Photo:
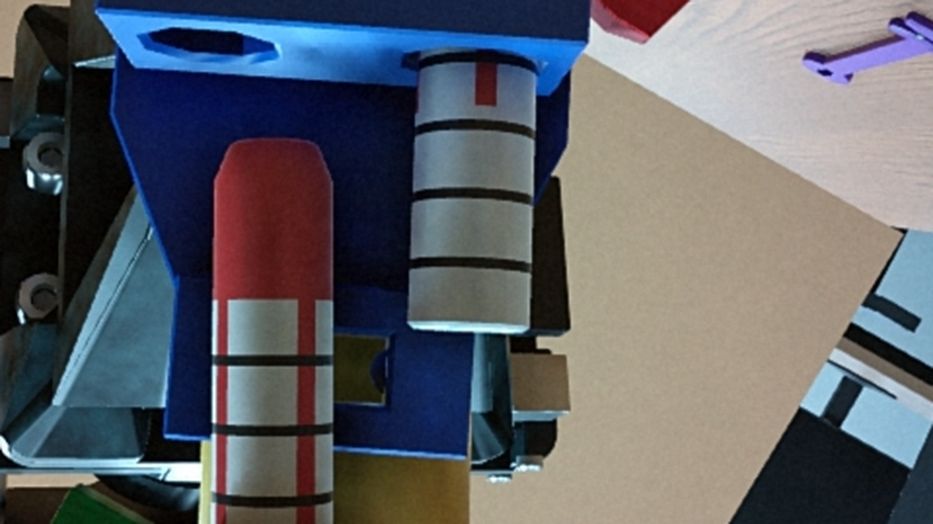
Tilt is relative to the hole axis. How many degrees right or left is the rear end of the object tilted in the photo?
3° right.

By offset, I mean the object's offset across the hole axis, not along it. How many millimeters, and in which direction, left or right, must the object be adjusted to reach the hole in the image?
5.3 mm, left

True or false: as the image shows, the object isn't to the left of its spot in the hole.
True

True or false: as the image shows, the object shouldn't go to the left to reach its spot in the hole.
False
